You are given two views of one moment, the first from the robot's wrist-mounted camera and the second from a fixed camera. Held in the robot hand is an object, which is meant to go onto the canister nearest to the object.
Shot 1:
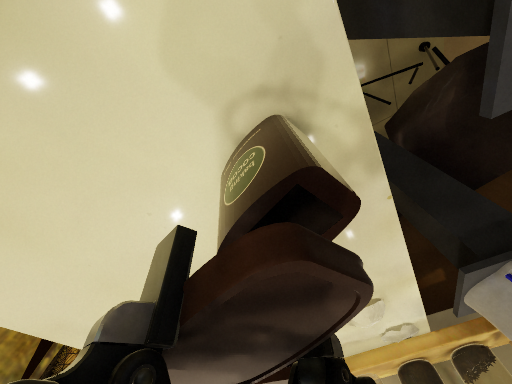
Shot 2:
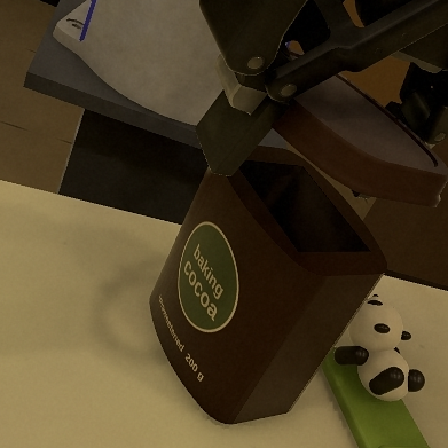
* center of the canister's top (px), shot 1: (285, 234)
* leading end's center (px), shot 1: (247, 313)
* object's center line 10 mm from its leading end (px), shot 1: (251, 339)
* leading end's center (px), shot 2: (324, 128)
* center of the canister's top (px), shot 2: (300, 204)
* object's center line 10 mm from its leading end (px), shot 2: (336, 105)
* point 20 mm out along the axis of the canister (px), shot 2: (320, 169)
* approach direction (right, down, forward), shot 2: [-0.45, 0.73, 0.51]
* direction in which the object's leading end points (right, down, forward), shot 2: [-0.47, 0.78, 0.42]
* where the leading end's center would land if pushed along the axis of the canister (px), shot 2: (273, 223)
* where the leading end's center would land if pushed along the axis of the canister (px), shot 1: (241, 233)
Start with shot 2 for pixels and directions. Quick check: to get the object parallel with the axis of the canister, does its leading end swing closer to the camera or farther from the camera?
farther
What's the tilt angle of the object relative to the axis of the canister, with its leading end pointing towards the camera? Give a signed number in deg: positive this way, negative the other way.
6
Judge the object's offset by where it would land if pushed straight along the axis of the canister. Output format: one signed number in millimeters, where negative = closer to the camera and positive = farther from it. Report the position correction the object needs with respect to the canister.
27
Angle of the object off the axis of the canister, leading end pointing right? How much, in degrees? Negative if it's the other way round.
0
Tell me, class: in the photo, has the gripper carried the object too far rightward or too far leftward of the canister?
It has carried it too far leftward.
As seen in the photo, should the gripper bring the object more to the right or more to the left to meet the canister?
It should bring it more to the right.
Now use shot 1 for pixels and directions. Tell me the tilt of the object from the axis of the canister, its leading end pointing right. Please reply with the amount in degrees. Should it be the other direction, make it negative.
-6
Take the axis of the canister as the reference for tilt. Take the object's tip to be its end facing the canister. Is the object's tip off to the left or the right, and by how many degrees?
The left, 6°
